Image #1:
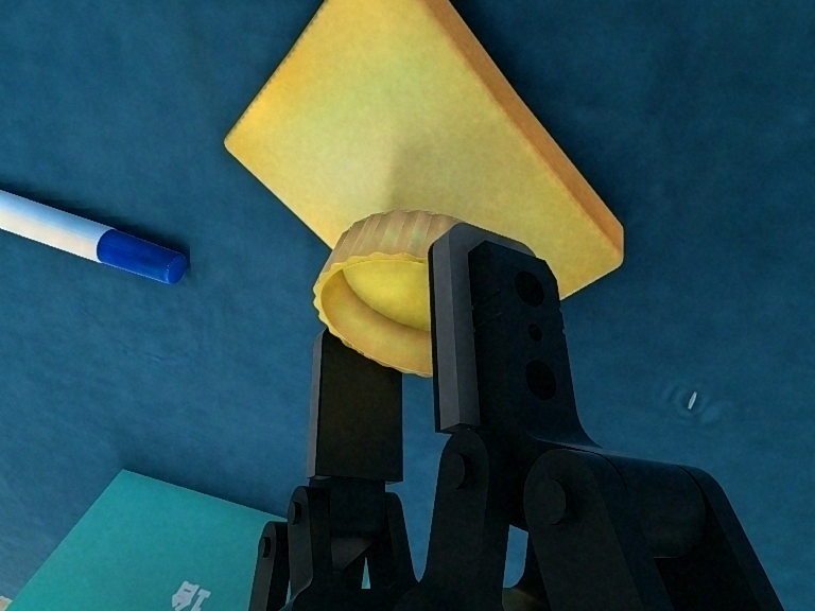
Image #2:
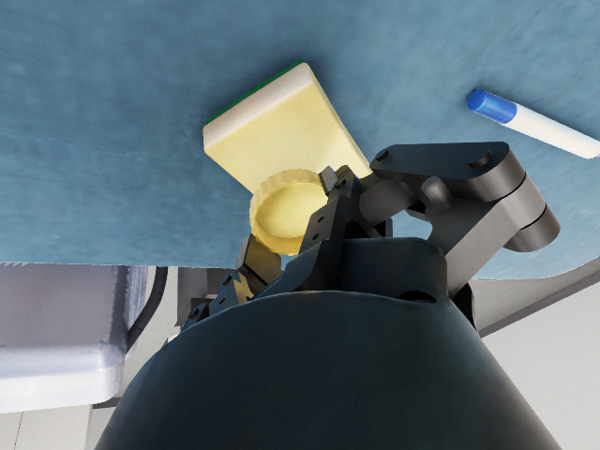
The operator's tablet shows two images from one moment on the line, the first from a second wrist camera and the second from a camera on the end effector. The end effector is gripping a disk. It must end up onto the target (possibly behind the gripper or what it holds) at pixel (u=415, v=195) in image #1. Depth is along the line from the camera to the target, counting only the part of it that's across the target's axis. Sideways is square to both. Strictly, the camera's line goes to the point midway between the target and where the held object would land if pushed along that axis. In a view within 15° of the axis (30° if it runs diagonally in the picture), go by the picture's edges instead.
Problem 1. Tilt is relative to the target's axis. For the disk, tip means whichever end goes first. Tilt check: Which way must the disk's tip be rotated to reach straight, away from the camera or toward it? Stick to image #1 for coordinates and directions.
The tip must be rotated 15° away from the camera.
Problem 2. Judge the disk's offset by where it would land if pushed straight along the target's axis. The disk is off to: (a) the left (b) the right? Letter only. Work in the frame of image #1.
b
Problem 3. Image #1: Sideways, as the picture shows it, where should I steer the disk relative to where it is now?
Further left
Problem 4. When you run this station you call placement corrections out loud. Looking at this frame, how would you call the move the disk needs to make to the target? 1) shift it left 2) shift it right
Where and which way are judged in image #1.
1
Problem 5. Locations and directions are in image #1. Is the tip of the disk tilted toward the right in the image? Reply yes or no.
no
